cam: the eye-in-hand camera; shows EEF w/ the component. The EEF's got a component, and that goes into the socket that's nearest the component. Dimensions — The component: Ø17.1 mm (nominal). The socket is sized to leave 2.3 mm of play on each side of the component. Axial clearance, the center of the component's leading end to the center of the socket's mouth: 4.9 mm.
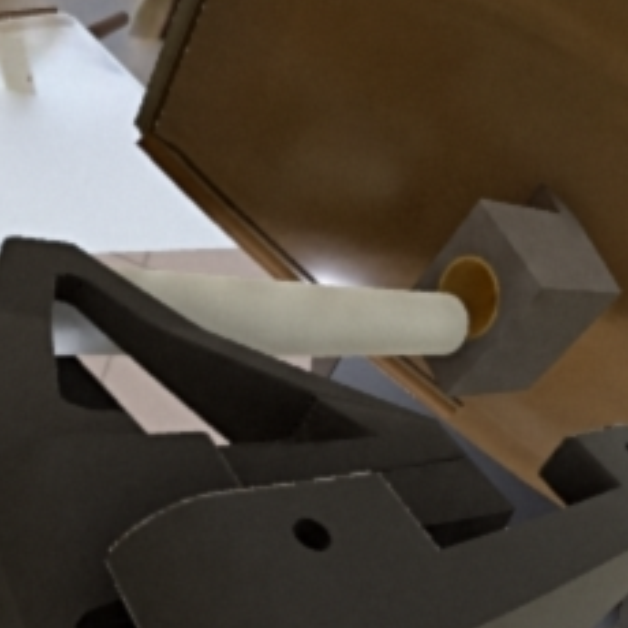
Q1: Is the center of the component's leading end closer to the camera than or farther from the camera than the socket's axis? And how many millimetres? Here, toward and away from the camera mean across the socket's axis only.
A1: 4.3 mm farther
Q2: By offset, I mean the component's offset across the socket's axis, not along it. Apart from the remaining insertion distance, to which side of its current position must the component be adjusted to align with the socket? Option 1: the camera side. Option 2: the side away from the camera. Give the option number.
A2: 1
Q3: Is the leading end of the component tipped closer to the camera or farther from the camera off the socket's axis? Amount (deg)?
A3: 7° farther
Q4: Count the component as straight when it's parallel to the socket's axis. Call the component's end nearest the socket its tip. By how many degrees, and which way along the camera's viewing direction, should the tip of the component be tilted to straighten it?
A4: 7° toward the camera
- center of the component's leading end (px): x=443, y=323
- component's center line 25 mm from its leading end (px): x=385, y=322
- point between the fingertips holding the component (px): x=23, y=287
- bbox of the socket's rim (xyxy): [439, 259, 496, 335]
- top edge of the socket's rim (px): x=468, y=259
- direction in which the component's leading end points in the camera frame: [0.73, 0.09, 0.68]
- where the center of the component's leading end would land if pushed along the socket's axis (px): x=455, y=323
